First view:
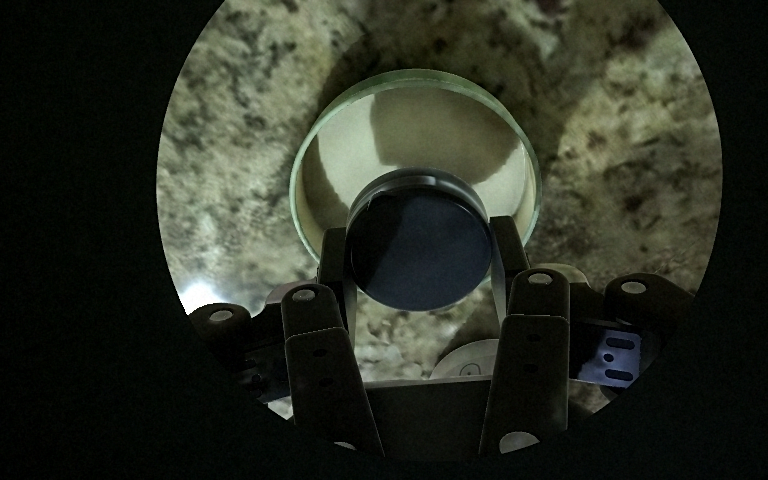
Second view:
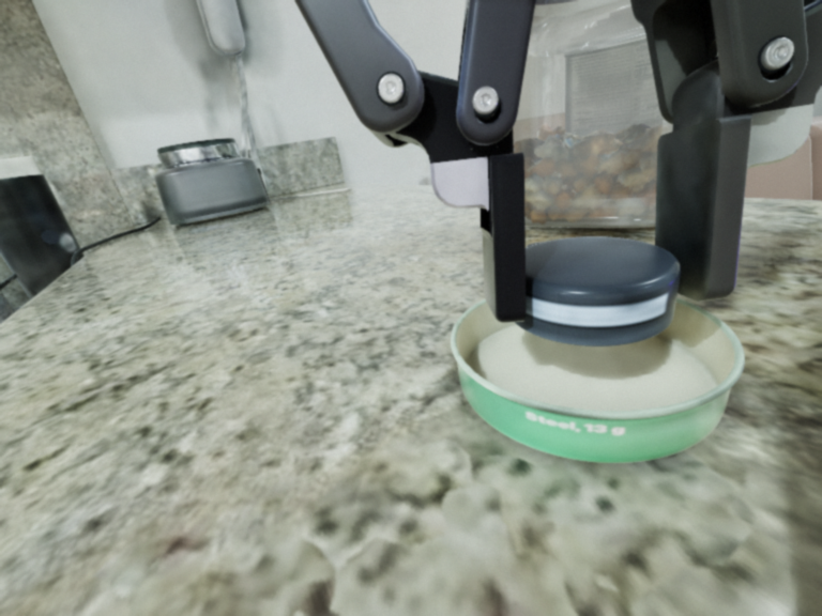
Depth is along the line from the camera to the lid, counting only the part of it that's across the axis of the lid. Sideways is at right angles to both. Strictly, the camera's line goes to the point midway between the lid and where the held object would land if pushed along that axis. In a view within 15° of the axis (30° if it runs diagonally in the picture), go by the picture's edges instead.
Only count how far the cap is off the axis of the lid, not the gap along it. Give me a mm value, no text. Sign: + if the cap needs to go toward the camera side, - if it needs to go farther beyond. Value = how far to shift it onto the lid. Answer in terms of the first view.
3.8

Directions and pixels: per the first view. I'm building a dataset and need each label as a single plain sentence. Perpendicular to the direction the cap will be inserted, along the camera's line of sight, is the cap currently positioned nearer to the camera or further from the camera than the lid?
It is positioned further from the camera.
